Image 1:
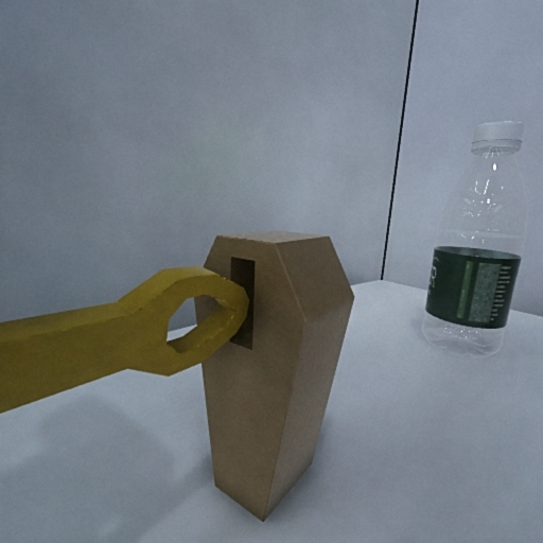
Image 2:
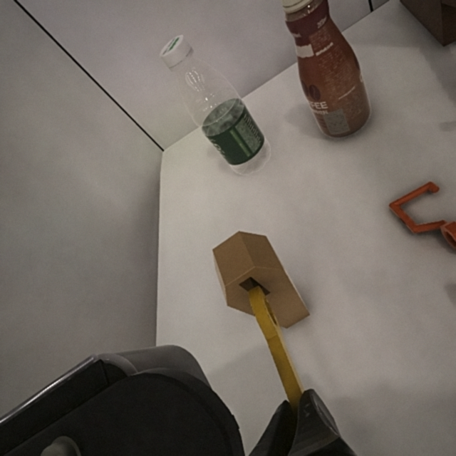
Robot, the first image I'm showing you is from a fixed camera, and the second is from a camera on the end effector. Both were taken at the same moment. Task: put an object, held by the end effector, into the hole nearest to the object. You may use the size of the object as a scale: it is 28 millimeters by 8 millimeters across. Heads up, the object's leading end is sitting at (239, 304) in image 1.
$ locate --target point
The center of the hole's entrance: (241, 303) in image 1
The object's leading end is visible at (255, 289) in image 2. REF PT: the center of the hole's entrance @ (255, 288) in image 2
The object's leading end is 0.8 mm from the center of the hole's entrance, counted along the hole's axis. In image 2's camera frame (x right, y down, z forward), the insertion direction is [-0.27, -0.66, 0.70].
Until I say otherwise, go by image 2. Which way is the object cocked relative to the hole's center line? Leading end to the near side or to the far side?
far side
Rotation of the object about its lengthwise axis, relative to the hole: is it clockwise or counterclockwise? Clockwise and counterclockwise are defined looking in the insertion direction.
clockwise
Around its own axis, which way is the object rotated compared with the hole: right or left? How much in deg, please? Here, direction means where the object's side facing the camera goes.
8.6° right
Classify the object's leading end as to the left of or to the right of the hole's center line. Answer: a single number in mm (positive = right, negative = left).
-0.2
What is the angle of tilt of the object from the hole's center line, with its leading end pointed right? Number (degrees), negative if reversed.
1.0
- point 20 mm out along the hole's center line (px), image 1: (194, 319)
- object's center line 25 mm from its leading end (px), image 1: (177, 320)
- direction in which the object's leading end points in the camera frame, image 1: [0.60, -0.10, 0.80]
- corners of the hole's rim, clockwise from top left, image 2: (238, 284), (250, 276), (270, 292), (259, 299)
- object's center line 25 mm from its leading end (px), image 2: (267, 319)
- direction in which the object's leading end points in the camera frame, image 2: [-0.24, -0.64, 0.73]
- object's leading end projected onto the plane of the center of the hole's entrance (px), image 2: (255, 289)
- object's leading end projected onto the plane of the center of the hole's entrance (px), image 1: (241, 303)
